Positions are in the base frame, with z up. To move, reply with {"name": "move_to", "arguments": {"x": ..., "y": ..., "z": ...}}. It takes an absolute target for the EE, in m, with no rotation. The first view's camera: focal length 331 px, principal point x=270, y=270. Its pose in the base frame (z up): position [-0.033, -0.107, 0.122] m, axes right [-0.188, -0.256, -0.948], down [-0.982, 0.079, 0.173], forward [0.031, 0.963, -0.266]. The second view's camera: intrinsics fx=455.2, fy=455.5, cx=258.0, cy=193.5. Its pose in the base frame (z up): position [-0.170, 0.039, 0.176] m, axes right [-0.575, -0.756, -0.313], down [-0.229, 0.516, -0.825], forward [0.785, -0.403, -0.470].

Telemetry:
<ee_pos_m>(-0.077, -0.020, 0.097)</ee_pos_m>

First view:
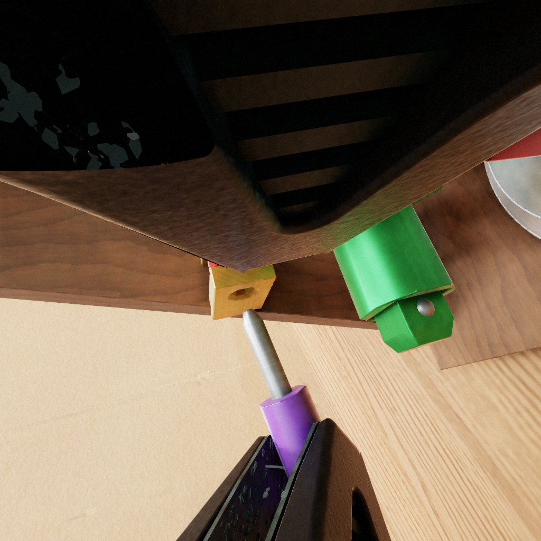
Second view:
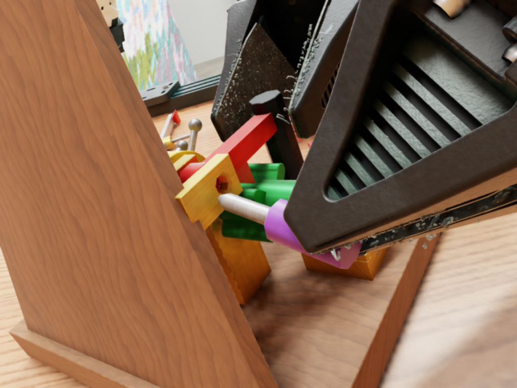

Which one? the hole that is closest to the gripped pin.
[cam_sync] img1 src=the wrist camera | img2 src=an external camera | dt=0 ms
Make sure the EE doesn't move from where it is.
{"name": "move_to", "arguments": {"x": -0.077, "y": -0.020, "z": 0.097}}
